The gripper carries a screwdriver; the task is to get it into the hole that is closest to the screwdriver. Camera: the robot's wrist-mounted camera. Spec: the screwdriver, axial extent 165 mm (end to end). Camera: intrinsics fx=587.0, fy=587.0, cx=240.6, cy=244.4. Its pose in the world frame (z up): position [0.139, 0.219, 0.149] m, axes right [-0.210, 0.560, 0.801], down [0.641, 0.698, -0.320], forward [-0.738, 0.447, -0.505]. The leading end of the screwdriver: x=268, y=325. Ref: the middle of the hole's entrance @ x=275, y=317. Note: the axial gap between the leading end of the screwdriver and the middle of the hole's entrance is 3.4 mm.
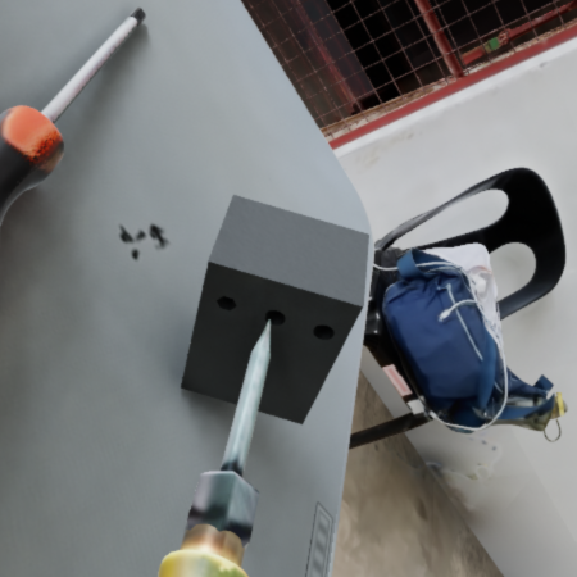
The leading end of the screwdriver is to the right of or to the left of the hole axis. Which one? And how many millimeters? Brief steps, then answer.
Leading end at x=268, y=325, hole at x=275, y=317
Gap along the axis ≈ 3.4 mm
Pushed straight in, it lands at x=270, y=317
Its miss has a component of 5.0 px left
Scale that way ≈ 3.14 px/mm
Offset = 5.0 / 3.14 = 1.6 mm
Answer: 1.6 mm left

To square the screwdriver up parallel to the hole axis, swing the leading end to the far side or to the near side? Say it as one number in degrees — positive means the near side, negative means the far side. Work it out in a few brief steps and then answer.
If it were straight, the screwdriver would be seen about 49° from end-on
It's seen about 44° from end-on
Its back end leans 49 - 44 = 5° to the near side, so its leading end points to the far side
Answer: 5

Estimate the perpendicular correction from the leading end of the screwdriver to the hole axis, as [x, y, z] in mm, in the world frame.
[0.0, 0.9, 1.4]

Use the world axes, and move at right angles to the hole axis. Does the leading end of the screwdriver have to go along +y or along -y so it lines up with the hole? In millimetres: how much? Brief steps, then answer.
Move right ≈ 1.6 mm, along [0.00, 0.67, 0.75]
Move to the far side ≈ -0.2 mm, along [0.00, 0.75, -0.67]
y: 1.6 × 0.67 + -0.2 × 0.75 = 0.9 mm
Answer: 0.9 mm +y

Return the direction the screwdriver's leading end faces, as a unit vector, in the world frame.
[-1.00, 0.07, -0.05]

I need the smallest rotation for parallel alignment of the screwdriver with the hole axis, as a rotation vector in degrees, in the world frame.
[0, 3, 4]

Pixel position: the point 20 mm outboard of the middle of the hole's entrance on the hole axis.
x=263, y=367

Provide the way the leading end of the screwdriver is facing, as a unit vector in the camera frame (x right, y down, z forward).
[0.21, -0.58, 0.79]
